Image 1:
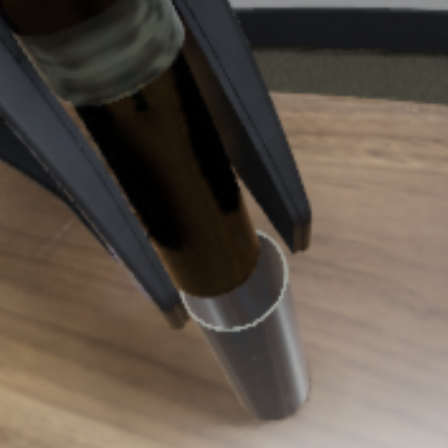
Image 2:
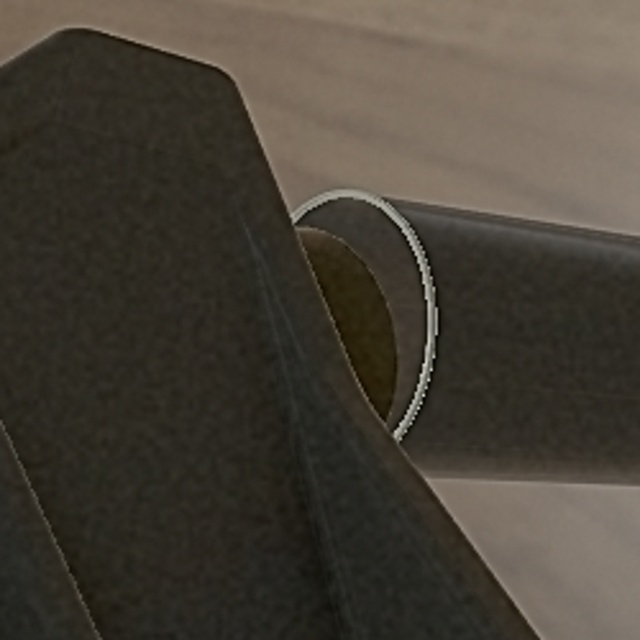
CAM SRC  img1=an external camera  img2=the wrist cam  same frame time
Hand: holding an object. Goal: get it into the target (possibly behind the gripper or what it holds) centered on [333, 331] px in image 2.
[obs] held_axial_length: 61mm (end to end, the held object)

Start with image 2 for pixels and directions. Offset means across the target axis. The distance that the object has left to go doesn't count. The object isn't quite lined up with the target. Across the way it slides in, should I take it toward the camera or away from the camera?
away

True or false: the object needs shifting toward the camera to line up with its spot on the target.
False

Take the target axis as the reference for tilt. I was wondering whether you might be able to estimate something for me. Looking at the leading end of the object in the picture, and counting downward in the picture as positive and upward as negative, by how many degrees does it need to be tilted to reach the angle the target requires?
+9°

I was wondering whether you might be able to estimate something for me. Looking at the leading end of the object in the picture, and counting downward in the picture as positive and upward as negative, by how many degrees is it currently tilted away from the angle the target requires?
-9°

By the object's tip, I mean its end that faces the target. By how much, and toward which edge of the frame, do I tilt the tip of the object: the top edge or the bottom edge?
9° toward the bottom edge

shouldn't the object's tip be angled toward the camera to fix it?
yes

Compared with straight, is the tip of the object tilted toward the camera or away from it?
The tip is tilted 4° away from the camera.

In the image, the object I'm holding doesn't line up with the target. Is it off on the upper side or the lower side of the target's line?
lower

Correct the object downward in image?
No

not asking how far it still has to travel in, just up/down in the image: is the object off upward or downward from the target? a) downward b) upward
a
